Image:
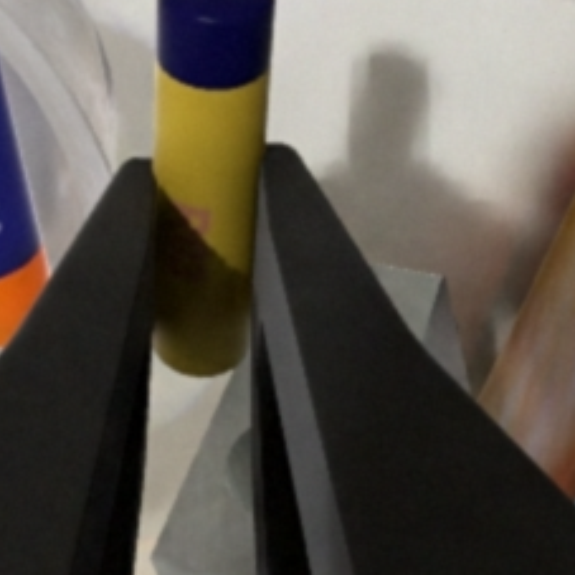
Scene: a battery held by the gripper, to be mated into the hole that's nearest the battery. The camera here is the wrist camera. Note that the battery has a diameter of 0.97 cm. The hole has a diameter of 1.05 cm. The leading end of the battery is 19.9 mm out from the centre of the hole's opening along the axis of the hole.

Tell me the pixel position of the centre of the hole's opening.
[275, 465]
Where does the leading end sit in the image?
[200, 338]
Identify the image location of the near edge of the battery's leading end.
[213, 382]
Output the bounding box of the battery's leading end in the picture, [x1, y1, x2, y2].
[149, 296, 251, 383]
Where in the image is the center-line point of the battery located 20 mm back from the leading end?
[207, 179]
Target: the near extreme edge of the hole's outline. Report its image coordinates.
[291, 512]
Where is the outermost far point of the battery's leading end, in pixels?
[188, 297]
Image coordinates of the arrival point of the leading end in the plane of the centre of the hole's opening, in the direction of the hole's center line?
[245, 470]
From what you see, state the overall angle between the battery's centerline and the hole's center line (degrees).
15
